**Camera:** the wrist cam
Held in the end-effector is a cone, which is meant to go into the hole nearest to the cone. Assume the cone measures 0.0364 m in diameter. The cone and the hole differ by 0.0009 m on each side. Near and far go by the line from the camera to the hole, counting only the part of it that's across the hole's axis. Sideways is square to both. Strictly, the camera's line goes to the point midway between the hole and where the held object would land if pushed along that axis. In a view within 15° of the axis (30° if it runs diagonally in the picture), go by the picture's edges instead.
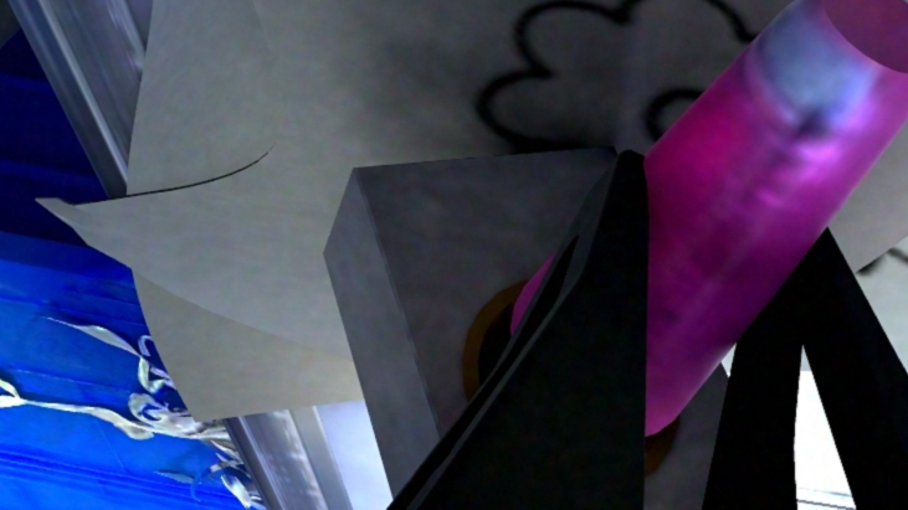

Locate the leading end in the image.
(605, 344)

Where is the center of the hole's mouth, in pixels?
(575, 378)

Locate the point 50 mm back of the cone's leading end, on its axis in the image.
(739, 187)

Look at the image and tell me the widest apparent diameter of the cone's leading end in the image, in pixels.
201 px

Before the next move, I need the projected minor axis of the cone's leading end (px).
161 px

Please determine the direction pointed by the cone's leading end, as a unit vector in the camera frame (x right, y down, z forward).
[-0.40, 0.61, 0.69]

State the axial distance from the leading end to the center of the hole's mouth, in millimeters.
10 mm

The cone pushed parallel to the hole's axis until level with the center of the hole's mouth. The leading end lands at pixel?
(584, 368)

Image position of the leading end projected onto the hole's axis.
(596, 353)

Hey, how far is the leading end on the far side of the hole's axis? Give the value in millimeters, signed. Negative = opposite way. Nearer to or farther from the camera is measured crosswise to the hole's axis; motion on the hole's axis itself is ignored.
+3

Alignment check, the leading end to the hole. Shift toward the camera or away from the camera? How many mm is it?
Toward, 3 mm

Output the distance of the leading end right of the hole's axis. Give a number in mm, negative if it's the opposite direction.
0

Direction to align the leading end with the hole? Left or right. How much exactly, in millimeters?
0 mm
